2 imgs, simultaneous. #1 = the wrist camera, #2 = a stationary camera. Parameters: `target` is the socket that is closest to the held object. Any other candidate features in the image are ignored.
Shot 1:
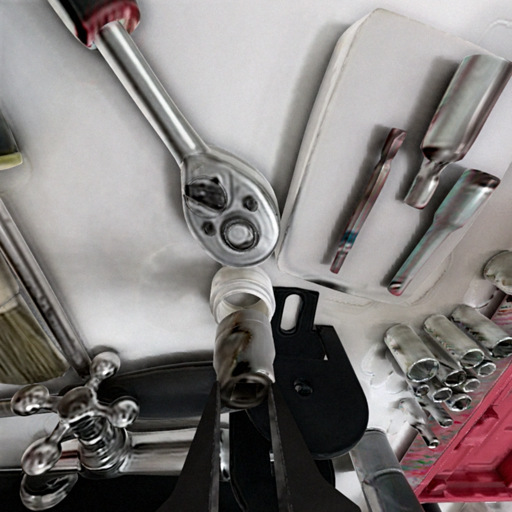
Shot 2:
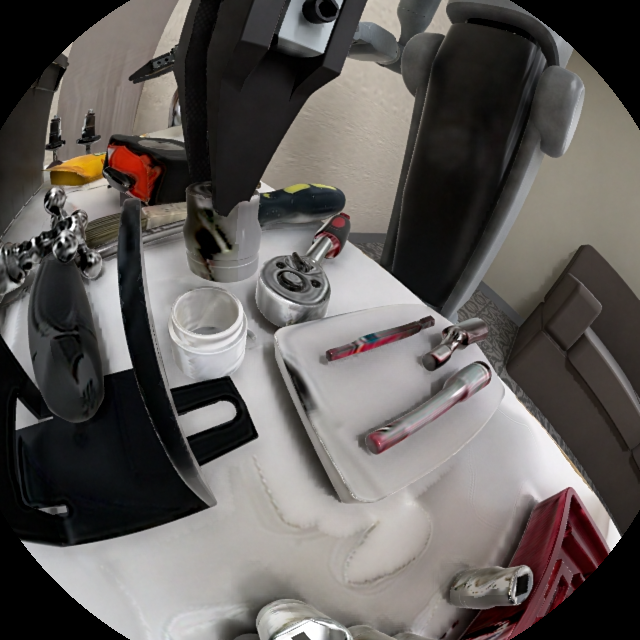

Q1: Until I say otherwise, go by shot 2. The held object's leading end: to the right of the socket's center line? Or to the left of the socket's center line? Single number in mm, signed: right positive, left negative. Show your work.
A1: Leading end at [222, 264], socket at [206, 309]
Gap along the axis ≈ 14.9 mm
Pushed straight in, it lands at [218, 303]
Its miss has a component of 11.9 px right
Scale that way ≈ 3.09 px/mm
Offset = 11.9 / 3.09 = 3.9 mm
Final answer: 3.9

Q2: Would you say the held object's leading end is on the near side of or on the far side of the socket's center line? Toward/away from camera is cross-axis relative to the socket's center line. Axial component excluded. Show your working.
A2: Shot 2: leading end at [222, 264], socket at [206, 309]
Shot 1: leading end at [242, 329], socket at [242, 314]
Let g be the gap along the axis, d the offset away from shot 2's camera, and s the offset to the right in shot 2
s ≈ 3.8 mm
In shot 2 it looks 12.8 mm out along the axis: 0.74 g + 0.67 d - 0.02 s = 12.8
In shot 1 it looks 5.3 mm out along the axis: 0.61 g - 0.39 d - 0.69 s = 5.3
Solving: g = 14.8 mm, d = 2.9 mm
Final answer: far side

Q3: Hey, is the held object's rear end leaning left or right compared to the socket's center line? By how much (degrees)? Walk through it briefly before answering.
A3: Leading end at [222, 264]
10 mm back along its center line: [224, 233]
If it were straight, that would be at [226, 232]
The difference has a component of 2.4 px left
At about 3.7 px/mm, that's 2.4 / 3.7 = 0.6 mm
Its rear end leans asin(0.6 / 10) = 3° that way, so its leading end points right
Final answer: 3° left
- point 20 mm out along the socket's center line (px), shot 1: [245, 350]
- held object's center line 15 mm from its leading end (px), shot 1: [244, 365]
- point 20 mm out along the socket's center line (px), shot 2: [209, 252]
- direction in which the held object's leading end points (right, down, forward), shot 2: [-0.25, 0.70, 0.67]
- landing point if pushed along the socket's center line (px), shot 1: [241, 304]

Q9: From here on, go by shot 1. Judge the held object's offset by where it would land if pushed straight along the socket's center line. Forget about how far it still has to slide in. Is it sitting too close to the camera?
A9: Yes

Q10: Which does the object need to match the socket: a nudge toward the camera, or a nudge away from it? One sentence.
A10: It needs a nudge away from the camera.
